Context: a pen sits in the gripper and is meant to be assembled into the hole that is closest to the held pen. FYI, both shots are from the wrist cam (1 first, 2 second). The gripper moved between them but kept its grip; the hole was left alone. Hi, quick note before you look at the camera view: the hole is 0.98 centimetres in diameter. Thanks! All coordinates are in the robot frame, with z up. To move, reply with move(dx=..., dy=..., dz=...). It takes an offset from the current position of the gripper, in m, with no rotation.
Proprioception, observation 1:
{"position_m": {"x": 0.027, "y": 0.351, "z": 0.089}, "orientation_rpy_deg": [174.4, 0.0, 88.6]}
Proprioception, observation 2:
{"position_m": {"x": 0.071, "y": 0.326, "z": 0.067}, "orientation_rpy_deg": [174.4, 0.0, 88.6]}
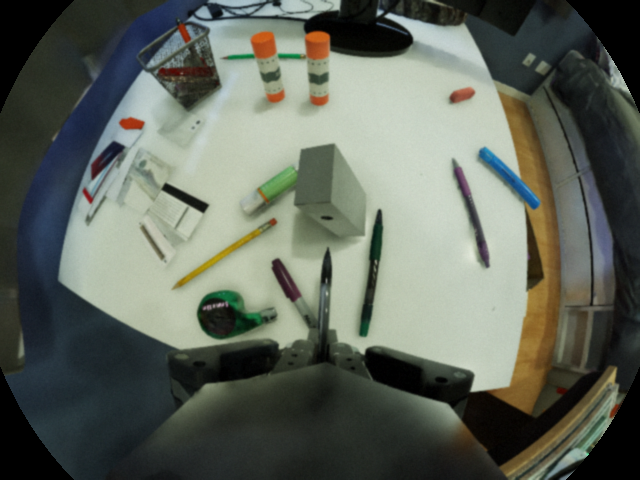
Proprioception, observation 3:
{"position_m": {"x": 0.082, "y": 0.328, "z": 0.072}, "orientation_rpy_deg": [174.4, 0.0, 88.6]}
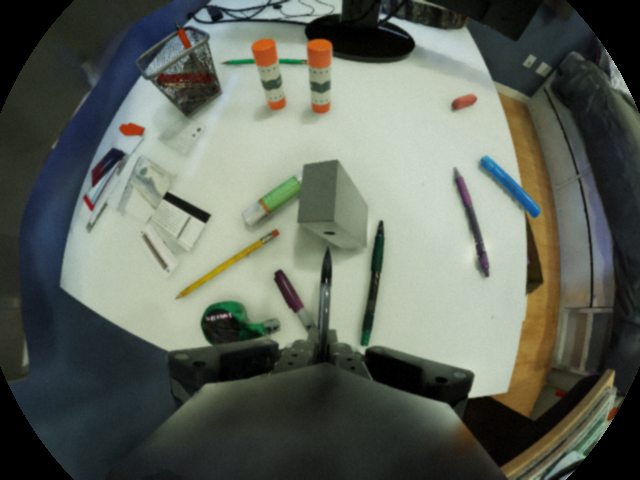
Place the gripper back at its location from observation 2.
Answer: move(dx=-0.011, dy=-0.002, dz=-0.005)
